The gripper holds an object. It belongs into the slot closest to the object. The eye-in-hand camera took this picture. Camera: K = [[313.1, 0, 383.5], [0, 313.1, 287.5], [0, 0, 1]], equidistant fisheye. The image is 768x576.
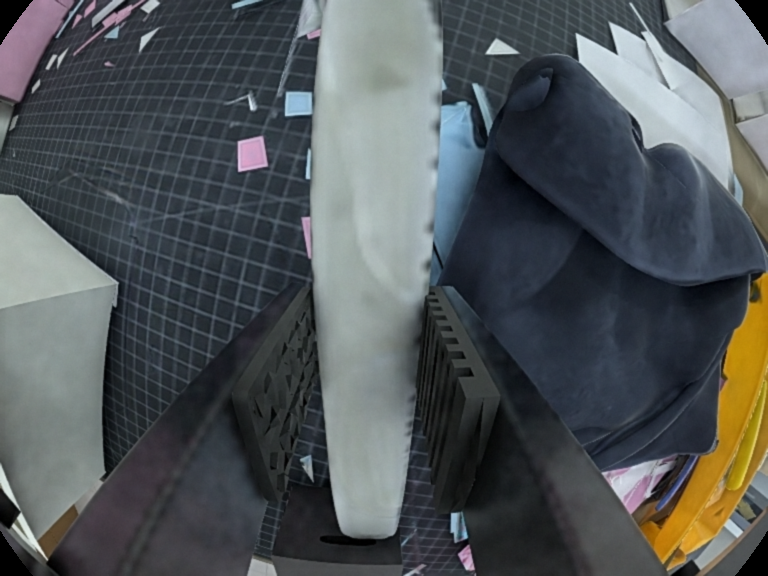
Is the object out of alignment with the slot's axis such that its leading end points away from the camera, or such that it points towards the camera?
away

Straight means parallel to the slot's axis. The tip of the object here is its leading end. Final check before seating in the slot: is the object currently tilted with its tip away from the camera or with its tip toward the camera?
It is tilted with its tip 14.9° away from the camera.

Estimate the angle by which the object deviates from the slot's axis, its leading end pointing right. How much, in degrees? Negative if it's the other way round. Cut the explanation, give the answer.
1.5

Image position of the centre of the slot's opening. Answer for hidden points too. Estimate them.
x=347, y=540

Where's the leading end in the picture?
x=368, y=537

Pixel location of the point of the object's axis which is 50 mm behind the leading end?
x=368, y=484

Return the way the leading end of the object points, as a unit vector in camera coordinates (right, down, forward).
[-0.04, 0.92, 0.38]

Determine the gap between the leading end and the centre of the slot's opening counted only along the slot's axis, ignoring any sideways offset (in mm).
3.5 mm
